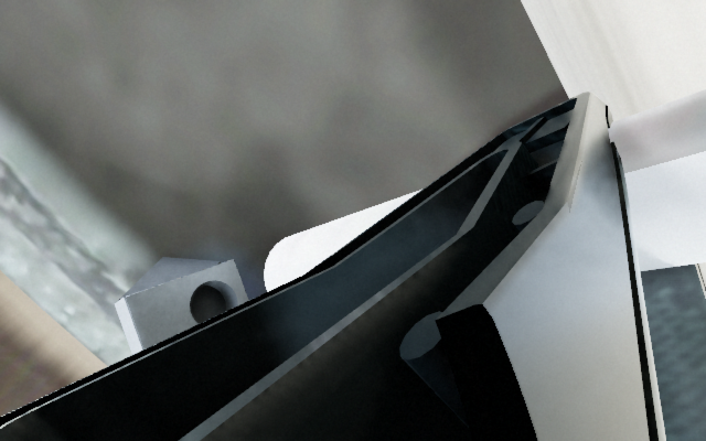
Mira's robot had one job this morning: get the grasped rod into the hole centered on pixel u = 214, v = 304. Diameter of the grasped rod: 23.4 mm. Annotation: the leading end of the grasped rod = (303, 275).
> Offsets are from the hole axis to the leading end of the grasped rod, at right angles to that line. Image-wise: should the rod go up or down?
Up
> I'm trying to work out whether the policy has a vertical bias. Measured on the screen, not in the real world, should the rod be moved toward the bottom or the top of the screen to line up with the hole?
Top
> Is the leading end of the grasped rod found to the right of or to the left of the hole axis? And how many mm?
16.8 mm left
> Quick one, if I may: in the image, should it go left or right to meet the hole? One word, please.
right
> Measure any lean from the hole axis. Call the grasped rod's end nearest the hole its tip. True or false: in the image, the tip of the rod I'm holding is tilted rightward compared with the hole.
True
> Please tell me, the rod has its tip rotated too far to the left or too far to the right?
Too far to the right.
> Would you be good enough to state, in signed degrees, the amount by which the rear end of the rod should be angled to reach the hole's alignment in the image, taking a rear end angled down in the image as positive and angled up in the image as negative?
-3°
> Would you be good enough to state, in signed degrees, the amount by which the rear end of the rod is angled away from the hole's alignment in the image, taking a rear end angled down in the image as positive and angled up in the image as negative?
+3°
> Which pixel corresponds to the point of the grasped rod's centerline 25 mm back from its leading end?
(344, 265)
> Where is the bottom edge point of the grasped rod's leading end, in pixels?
(301, 318)
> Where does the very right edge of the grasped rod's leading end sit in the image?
(340, 278)
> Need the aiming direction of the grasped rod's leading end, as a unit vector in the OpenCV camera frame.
[-0.48, 0.19, 0.86]
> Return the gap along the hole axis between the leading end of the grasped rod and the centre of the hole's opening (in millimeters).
147.6
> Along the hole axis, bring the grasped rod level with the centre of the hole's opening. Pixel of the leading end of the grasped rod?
(181, 313)
